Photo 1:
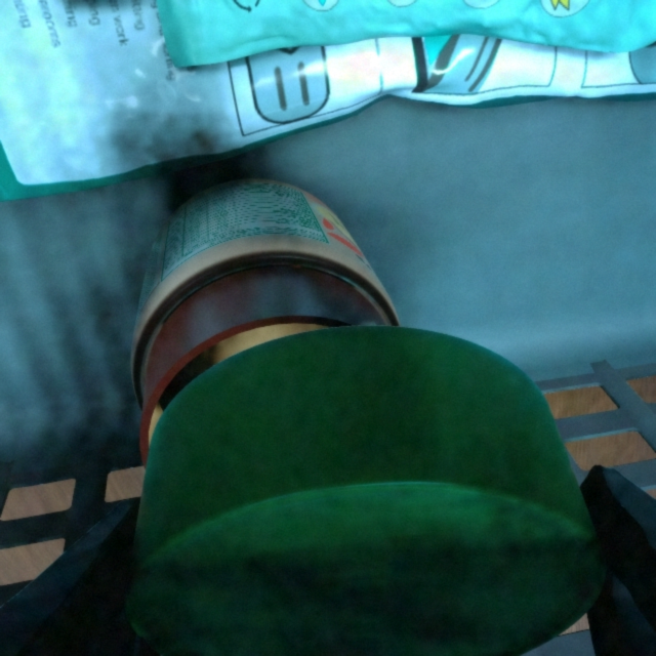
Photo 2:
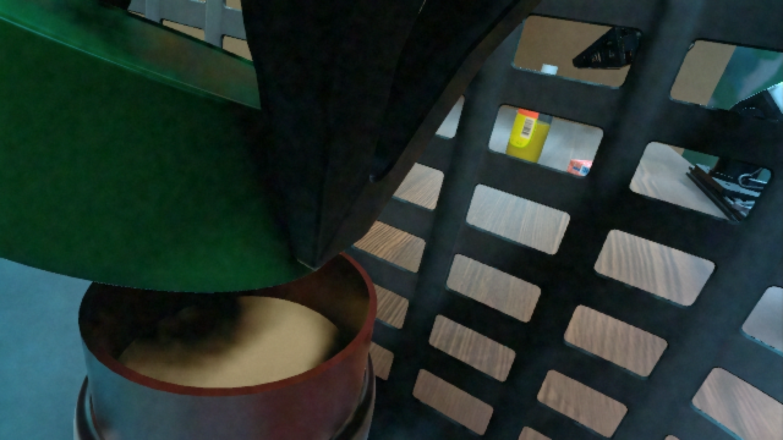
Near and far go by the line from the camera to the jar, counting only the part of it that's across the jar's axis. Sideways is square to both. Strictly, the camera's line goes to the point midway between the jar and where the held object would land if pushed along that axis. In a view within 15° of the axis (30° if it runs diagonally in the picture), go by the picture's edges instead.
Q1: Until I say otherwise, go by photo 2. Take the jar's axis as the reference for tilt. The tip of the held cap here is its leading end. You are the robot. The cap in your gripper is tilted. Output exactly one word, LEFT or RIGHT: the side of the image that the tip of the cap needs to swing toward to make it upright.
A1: RIGHT
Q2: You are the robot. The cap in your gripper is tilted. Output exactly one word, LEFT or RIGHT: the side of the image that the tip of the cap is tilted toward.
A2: LEFT
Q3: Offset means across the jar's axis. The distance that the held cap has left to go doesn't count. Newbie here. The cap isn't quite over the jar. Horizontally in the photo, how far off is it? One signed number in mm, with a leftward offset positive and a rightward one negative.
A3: +15 mm
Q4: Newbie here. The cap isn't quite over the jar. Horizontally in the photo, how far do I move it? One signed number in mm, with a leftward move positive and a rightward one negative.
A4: -15 mm
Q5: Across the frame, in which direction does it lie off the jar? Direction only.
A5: left
